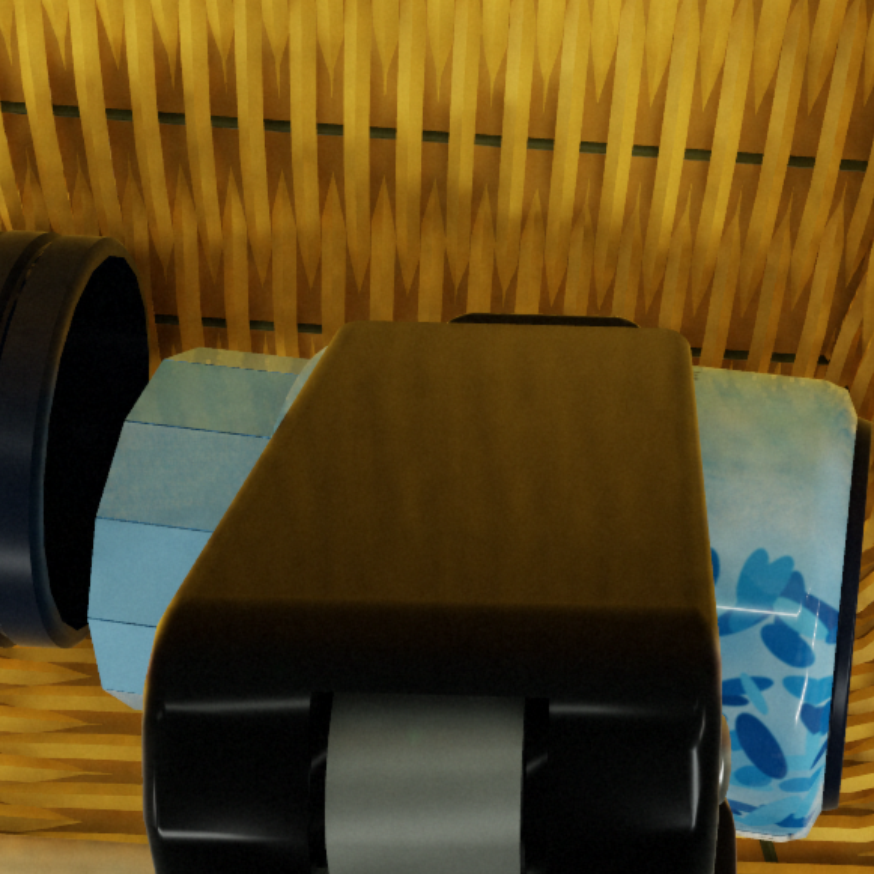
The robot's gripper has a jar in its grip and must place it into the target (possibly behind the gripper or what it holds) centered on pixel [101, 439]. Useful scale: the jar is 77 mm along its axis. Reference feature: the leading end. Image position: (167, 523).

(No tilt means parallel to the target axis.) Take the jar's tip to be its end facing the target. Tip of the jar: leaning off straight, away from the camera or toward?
Away

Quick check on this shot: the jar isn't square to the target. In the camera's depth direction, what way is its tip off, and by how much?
Away from the camera, 8.5°

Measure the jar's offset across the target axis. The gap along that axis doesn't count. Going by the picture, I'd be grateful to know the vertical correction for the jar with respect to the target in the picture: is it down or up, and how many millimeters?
Up, 9 mm

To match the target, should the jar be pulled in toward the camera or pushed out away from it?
Pulled in

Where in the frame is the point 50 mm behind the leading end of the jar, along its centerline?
(606, 579)

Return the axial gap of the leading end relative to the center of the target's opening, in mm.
8 mm

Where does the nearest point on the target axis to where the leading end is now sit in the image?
(171, 442)

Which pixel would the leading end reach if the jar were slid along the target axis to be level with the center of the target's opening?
(97, 520)
